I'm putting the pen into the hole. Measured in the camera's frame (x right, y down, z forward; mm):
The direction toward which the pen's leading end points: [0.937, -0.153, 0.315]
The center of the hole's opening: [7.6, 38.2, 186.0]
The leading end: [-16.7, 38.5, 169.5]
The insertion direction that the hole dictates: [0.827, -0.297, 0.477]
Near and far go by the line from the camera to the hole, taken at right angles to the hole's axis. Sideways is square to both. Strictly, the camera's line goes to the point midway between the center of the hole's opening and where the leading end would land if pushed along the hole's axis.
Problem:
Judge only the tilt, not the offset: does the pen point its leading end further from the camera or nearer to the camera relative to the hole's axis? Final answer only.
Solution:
nearer
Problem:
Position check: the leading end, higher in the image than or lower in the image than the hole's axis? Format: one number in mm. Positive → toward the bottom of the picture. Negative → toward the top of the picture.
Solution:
-7
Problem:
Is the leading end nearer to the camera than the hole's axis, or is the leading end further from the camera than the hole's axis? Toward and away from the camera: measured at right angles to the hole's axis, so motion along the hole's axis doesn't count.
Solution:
nearer
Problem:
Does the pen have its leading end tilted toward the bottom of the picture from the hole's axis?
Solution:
yes
